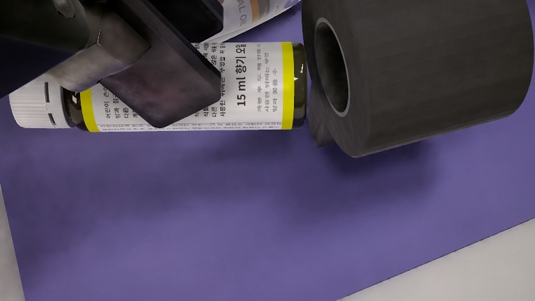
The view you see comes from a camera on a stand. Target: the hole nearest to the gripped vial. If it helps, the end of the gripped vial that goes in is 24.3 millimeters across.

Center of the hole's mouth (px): (331, 67)
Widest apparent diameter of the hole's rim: 93 px
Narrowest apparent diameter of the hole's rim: 26 px
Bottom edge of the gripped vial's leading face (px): (303, 128)
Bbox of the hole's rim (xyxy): [315, 21, 348, 112]
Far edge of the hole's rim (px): (319, 71)
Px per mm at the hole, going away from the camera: 1.0
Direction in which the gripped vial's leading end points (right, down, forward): [1.00, -0.01, 0.04]
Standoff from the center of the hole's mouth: 0.0081 m
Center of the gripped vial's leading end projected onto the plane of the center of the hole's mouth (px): (331, 79)
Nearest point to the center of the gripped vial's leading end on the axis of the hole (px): (303, 74)

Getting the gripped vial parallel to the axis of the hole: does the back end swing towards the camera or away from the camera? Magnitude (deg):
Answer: Towards, 8°

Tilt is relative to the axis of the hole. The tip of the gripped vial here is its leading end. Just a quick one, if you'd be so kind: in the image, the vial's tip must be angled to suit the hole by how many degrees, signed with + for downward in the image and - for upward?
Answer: -13°

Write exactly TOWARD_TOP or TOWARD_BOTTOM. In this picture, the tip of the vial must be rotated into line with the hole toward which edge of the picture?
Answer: TOWARD_TOP

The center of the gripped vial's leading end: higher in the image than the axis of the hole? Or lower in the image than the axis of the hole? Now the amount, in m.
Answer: Lower, 0.0030 m

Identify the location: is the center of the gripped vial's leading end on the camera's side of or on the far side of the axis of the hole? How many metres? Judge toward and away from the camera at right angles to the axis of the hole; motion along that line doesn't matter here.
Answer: Far side, 0.0021 m
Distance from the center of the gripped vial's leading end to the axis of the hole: 0.0037 m
